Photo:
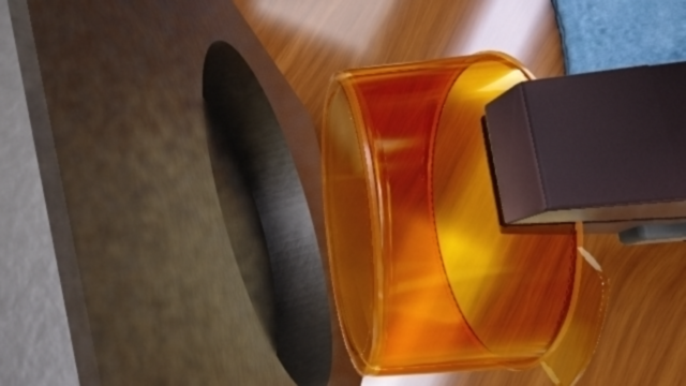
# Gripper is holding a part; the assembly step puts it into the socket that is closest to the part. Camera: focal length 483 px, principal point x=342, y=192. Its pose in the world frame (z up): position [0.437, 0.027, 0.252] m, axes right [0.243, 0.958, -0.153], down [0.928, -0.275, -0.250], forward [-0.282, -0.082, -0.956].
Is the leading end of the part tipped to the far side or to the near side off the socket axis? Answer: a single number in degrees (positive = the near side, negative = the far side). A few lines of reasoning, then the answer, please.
If it were straight, the part would be seen about 84° from end-on
It's seen about 98° from end-on
Its tail end leans 98 - 84 = 14° to the far side, so its leading end points to the near side
Answer: 14

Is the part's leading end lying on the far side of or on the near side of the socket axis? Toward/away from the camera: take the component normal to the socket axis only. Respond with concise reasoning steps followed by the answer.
Leading end at x=341, y=222, socket at x=281, y=213
Gap along the axis ≈ 13.0 mm
Pushed straight in, it lands at x=294, y=235
Its miss has a component of 6.7 px to the far side
Scale that way ≈ 0.8 px/mm
Offset = 6.7 / 0.8 = 8.4 mm
Answer: Far side

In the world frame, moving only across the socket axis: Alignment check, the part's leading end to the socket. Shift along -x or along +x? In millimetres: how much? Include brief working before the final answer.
Move toward the bottom of the picture ≈ -6.4 mm, along [0.97, 0.00, -0.25]
Move to the far side ≈ -8.3 mm, along [-0.25, 0.00, -0.97]
x: -6.4 × 0.97 + -8.3 × -0.25 = -4.1 mm
Answer: -x, 4.1 mm

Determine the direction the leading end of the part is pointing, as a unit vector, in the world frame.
[-0.12, -0.95, 0.28]

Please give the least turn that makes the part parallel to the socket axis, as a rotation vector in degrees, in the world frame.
[16, 0, 7]

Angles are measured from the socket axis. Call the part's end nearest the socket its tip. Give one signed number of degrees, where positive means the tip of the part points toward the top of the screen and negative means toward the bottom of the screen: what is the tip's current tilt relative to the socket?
11

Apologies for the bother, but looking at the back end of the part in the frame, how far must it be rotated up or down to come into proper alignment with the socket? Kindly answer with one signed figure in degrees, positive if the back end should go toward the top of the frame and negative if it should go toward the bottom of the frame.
+11°

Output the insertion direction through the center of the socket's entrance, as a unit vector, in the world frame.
[0.00, -1.00, 0.00]

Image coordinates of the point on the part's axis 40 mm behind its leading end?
x=482, y=209
